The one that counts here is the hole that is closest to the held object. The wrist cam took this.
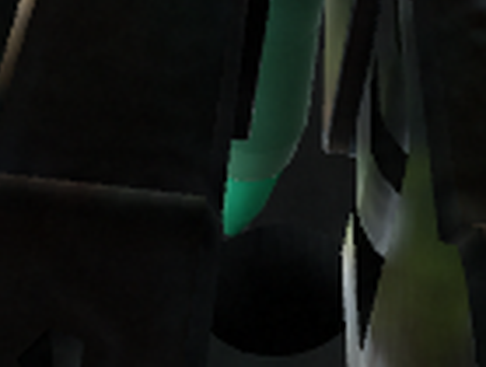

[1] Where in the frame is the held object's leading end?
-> (231, 228)

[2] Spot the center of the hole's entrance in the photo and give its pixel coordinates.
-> (277, 287)

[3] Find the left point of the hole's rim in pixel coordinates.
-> (193, 292)

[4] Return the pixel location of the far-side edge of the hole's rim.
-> (274, 224)

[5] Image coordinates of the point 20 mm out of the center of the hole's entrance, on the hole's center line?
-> (272, 132)

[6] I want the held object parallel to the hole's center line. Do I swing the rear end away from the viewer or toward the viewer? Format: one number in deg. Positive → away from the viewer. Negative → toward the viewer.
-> 5

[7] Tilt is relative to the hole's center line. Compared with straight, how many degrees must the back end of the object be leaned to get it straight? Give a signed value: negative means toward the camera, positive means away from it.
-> +5°

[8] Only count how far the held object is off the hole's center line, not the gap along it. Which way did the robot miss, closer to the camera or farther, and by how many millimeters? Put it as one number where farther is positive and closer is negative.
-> +5.8 mm

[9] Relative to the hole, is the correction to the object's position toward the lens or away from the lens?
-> Toward the lens

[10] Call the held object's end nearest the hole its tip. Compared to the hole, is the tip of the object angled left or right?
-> Left.
